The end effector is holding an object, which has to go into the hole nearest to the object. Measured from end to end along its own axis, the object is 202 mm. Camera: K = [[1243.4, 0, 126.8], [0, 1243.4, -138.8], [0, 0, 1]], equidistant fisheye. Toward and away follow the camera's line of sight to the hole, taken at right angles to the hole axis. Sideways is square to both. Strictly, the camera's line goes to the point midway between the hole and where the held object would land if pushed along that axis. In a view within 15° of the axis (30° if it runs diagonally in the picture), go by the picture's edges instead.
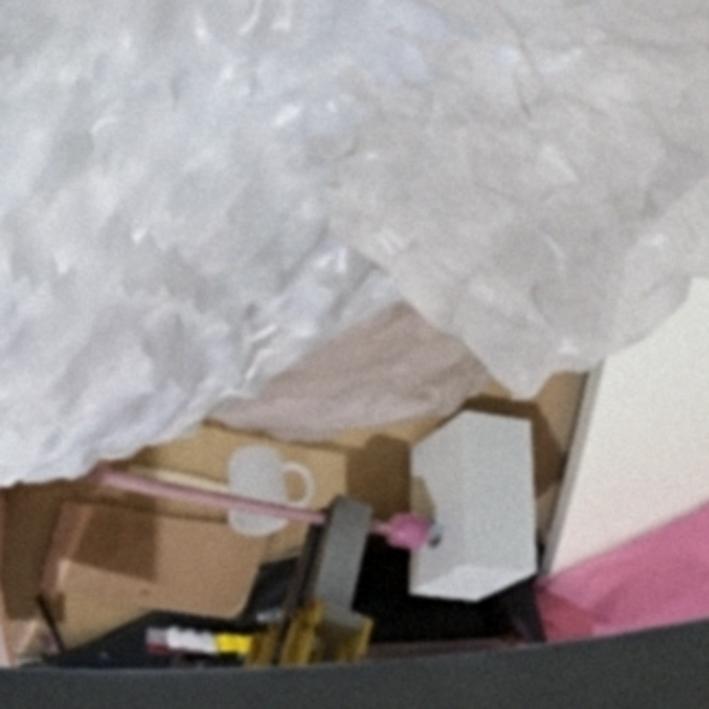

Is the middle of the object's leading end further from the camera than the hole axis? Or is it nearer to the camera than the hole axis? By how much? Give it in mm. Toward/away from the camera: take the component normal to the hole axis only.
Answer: Hard to tell from this view: somewhere between 6 mm nearer and 6 mm further. I'd look again from closer, or from another side.
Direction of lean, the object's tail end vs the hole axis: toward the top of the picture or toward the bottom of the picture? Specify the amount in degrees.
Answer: 0°
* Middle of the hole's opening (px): (435, 530)
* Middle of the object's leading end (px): (424, 534)
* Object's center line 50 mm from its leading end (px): (344, 522)
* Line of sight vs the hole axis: 62°
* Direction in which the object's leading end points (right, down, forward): [0.94, 0.31, 0.12]
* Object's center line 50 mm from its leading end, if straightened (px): (344, 522)
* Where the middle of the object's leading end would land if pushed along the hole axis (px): (435, 535)
